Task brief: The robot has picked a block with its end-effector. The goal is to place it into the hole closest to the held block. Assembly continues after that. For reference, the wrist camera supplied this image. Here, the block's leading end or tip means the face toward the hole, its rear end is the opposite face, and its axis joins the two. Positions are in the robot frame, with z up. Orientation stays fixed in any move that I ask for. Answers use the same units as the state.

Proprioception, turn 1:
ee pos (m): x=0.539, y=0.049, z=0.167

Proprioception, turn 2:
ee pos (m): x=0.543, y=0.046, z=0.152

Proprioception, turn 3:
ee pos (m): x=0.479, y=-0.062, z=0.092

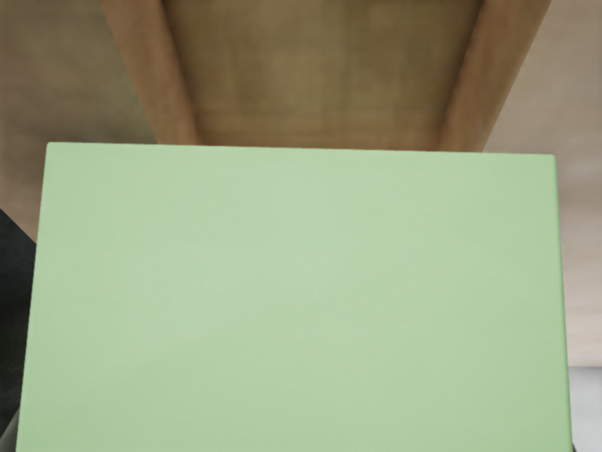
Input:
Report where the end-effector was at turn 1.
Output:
x=0.539, y=0.049, z=0.167
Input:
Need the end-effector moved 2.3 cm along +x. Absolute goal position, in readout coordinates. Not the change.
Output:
x=0.502, y=-0.062, z=0.092
